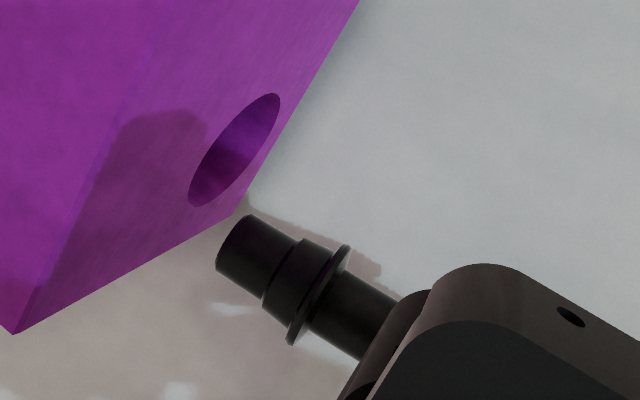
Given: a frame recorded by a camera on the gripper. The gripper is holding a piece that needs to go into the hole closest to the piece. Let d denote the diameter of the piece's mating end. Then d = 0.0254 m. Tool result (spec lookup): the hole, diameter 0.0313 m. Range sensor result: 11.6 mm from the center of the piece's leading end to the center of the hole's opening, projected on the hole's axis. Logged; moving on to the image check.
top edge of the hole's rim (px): (279, 96)
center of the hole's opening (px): (235, 151)
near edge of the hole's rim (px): (220, 133)
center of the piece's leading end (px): (232, 241)
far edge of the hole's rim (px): (248, 165)
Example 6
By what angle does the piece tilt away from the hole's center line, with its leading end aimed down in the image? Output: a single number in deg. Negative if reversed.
+7
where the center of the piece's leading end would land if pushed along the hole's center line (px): (192, 209)
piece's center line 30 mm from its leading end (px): (347, 312)
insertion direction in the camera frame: [-0.78, -0.60, 0.16]
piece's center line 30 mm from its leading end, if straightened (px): (338, 326)
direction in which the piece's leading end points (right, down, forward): [-0.85, -0.50, 0.14]
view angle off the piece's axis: 78 deg
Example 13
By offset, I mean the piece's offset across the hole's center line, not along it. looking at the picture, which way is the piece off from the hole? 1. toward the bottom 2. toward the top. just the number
1
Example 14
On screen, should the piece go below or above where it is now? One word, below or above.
above
